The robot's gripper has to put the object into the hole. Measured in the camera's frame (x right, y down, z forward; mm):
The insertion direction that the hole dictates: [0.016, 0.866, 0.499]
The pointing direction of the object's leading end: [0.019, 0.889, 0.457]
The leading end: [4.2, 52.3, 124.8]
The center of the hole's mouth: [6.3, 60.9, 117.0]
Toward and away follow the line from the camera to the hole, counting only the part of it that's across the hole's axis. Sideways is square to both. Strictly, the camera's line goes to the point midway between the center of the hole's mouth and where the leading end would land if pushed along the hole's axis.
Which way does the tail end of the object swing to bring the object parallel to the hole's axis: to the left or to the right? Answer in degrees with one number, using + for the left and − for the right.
0
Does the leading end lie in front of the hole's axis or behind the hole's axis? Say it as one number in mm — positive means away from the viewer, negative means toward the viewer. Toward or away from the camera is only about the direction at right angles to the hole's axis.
10.9
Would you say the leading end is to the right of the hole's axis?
no
